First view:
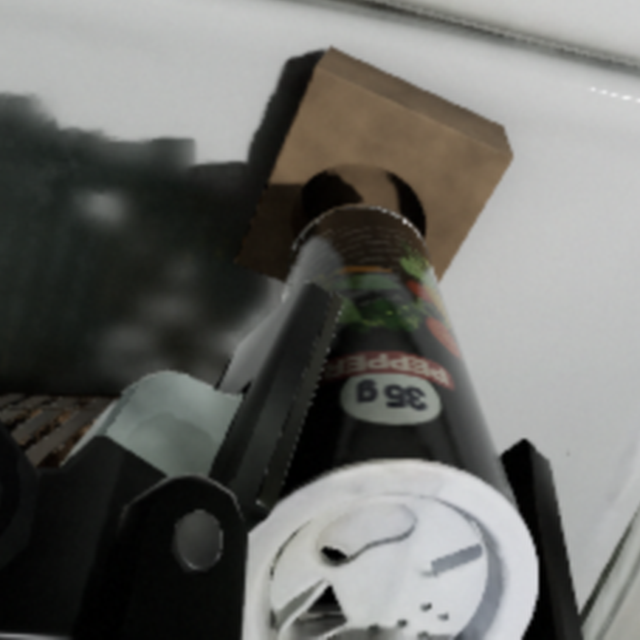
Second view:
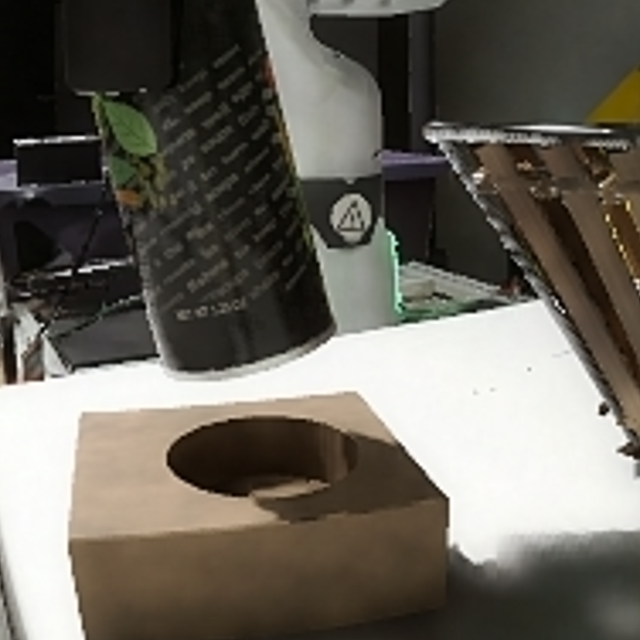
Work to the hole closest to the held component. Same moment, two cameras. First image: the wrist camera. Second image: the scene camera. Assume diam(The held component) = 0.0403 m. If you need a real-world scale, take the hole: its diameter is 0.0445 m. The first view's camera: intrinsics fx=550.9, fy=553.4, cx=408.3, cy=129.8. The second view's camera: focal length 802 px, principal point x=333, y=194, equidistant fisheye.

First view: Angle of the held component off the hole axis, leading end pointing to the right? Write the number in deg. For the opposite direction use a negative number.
-6
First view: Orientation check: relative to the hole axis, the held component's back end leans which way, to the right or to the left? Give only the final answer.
right
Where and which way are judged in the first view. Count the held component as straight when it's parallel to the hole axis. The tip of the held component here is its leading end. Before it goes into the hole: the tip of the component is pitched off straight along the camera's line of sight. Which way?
Away from the lens
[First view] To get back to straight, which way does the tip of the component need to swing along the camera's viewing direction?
Toward the camera
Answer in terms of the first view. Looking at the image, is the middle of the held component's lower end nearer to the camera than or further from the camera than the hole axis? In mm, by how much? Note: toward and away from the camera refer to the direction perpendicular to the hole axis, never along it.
1 mm nearer
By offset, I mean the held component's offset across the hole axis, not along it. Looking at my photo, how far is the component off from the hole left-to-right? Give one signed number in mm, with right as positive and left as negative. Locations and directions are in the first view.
+3 mm
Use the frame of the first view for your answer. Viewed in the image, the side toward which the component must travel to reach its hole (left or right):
Left
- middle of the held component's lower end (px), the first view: x=360, y=270
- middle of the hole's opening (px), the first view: x=358, y=225
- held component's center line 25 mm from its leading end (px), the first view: x=363, y=316
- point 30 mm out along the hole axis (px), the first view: x=345, y=282
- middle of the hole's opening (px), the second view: x=262, y=452
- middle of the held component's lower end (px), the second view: x=249, y=348
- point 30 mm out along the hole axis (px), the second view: x=258, y=328
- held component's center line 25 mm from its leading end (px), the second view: x=221, y=241
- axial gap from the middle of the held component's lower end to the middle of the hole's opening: 25 mm
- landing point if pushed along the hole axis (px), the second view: x=253, y=448
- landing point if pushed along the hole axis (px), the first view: x=368, y=224
